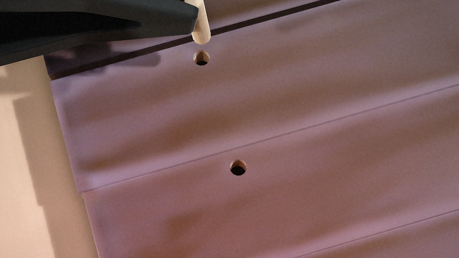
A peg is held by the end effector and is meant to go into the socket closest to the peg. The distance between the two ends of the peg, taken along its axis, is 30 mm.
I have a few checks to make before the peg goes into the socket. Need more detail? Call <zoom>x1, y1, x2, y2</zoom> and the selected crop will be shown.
<zoom>170, 0, 270, 100</zoom>
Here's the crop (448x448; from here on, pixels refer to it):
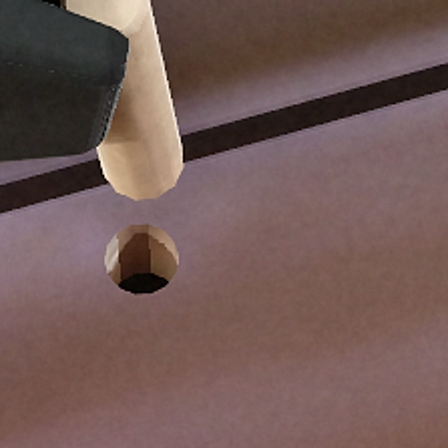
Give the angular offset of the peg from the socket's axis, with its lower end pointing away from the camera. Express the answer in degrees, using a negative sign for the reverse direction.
-2
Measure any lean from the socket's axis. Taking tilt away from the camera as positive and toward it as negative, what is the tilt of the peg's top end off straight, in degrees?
+2°
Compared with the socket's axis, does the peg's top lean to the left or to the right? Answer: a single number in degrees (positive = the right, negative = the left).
-4
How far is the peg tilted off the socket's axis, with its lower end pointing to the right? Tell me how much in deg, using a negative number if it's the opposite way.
4
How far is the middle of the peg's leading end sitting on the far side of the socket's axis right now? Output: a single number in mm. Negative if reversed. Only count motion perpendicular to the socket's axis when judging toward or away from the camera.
0.0
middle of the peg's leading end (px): [143, 165]
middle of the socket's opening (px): [141, 259]
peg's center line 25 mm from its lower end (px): [110, 29]
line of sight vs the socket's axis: 17°
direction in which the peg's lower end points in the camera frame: [0.06, 0.25, 0.97]
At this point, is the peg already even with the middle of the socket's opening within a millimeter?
no
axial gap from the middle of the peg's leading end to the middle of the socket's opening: 21.9 mm
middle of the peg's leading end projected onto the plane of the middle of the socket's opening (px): [149, 258]
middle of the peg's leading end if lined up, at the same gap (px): [135, 165]
